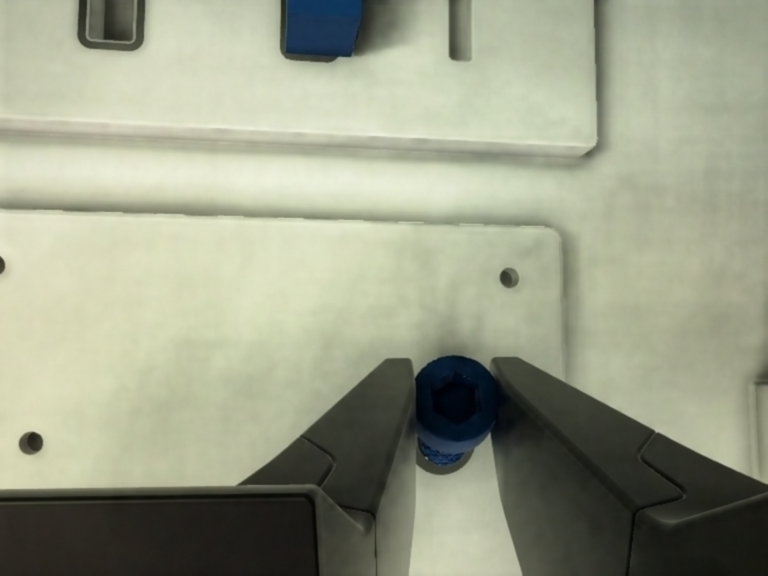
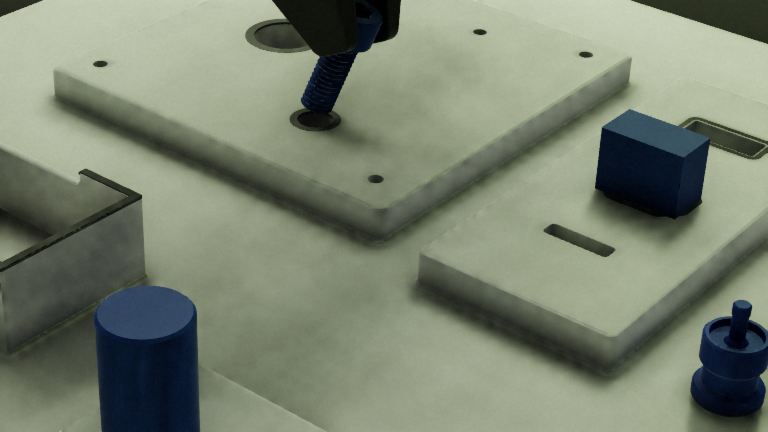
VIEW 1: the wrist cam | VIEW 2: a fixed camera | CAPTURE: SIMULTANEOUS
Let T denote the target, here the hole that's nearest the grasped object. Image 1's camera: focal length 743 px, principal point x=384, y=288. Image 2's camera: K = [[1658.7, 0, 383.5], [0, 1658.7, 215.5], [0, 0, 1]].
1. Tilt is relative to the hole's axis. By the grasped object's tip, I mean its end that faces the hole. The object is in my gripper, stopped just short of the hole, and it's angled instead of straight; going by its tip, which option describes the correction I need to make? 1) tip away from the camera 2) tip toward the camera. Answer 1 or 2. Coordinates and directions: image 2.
2

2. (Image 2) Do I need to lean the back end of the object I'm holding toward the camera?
No.

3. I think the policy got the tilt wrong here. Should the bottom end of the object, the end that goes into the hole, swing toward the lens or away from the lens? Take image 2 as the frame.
toward

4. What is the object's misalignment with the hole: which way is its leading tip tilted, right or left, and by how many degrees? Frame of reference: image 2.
Left, 20 degrees
